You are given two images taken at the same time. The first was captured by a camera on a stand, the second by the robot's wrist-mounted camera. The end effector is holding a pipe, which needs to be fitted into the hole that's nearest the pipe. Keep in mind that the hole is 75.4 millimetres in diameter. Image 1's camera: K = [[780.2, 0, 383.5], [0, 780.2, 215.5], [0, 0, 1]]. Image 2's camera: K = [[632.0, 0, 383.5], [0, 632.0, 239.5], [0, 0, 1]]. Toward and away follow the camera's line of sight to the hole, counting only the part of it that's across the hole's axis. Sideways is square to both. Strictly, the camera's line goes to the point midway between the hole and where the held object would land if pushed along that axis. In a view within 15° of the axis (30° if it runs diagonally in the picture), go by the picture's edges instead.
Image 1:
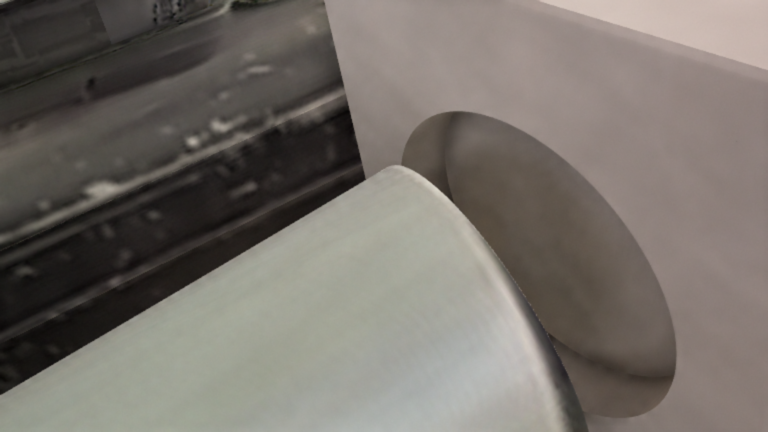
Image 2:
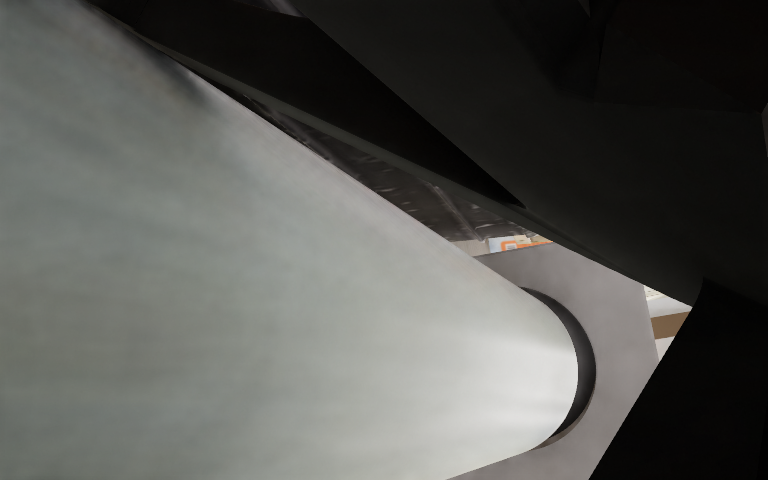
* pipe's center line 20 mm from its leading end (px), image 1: (398, 369)
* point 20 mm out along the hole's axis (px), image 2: (502, 374)
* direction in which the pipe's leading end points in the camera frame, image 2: [0.42, 0.22, 0.88]
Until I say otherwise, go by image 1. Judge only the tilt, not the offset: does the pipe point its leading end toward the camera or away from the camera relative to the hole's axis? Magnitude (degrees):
10 degrees toward
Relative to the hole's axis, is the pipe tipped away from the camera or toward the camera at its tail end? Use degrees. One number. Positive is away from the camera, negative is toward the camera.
+10
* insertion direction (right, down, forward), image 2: [0.31, 0.06, 0.95]
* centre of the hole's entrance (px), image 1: (519, 271)
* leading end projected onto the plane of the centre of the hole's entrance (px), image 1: (514, 287)
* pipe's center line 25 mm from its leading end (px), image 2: (473, 366)
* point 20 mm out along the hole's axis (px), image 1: (451, 326)
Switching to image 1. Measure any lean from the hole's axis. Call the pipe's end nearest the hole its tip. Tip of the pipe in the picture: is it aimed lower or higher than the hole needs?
lower
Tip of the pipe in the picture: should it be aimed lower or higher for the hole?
higher
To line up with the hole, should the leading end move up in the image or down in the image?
up
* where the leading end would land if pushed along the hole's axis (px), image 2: (494, 365)
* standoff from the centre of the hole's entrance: 11 mm
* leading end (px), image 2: (490, 368)
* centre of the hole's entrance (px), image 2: (508, 367)
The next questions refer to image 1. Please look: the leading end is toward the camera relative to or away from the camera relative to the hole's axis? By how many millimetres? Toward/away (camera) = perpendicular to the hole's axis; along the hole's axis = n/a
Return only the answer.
6 mm away
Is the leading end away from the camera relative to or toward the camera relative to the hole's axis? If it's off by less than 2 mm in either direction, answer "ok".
away
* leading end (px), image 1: (477, 318)
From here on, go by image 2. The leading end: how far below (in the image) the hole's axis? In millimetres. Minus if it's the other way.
-1
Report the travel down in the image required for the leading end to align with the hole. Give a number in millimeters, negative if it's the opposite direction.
+1
